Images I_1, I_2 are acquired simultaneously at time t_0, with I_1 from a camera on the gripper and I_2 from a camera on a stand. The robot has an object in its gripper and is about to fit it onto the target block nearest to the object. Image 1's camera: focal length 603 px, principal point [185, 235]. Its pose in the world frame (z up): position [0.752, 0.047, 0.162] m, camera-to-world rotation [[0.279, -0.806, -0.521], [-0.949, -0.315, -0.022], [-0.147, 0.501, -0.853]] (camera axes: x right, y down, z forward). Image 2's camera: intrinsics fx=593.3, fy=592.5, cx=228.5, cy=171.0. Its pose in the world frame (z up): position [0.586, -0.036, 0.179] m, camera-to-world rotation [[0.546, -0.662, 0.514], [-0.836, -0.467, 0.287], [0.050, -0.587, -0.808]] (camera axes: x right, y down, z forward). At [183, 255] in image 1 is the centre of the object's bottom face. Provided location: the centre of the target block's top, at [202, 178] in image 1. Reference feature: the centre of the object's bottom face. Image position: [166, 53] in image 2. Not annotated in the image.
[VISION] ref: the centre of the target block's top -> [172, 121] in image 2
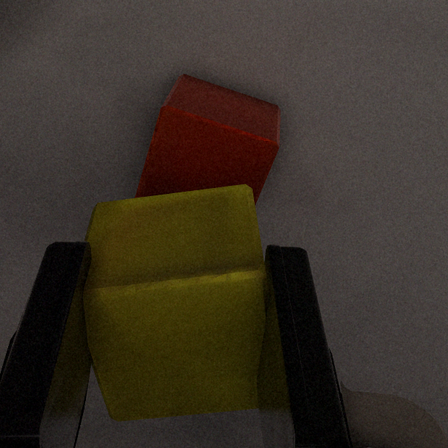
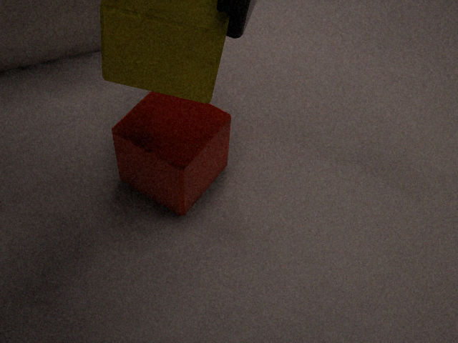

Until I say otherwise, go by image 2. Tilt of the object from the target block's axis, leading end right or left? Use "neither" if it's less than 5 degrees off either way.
Left

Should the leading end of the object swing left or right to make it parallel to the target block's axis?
Right

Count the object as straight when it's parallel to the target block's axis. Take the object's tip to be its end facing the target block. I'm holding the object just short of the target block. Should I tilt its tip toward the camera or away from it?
Toward the camera.

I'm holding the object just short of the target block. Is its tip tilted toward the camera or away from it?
Away from the camera.

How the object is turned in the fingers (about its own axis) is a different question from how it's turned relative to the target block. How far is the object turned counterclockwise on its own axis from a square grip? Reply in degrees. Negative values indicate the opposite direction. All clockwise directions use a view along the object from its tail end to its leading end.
11

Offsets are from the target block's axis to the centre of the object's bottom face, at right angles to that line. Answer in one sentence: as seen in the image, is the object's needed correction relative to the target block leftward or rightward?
Its needed correction is rightward.

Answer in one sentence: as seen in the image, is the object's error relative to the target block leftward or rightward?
Its error is leftward.

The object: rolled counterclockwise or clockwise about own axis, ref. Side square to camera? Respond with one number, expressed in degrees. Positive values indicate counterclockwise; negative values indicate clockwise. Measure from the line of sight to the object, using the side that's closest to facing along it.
-7

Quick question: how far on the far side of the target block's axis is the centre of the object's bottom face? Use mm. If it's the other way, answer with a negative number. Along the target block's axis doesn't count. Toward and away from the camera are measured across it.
-2.1

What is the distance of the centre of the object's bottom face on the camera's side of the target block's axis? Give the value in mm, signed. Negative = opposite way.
2.1

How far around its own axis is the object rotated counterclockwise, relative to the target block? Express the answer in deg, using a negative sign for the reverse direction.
25

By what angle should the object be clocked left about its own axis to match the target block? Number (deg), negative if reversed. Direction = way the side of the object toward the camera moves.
25

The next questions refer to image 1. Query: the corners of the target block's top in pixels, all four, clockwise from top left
[160, 103], [281, 144], [240, 245], [130, 209]

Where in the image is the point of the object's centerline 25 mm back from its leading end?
[181, 343]

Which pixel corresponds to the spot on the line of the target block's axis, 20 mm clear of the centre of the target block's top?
[191, 217]

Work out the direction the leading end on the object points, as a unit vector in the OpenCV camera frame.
[0.01, -0.55, 0.83]

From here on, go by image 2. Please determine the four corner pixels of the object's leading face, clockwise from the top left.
[127, 5], [226, 28], [209, 106], [100, 81]

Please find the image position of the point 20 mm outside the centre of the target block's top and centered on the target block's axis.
[170, 78]

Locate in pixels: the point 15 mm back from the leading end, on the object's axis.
[171, 15]

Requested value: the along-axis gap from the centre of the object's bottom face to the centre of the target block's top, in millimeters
32.1 mm

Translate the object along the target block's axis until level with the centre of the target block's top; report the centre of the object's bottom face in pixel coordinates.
[170, 126]

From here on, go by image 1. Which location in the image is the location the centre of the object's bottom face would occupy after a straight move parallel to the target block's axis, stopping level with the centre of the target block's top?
[203, 186]

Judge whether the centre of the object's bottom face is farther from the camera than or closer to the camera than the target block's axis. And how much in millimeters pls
Farther, 2.1 mm

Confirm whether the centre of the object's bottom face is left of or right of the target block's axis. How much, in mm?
Right, 0.7 mm
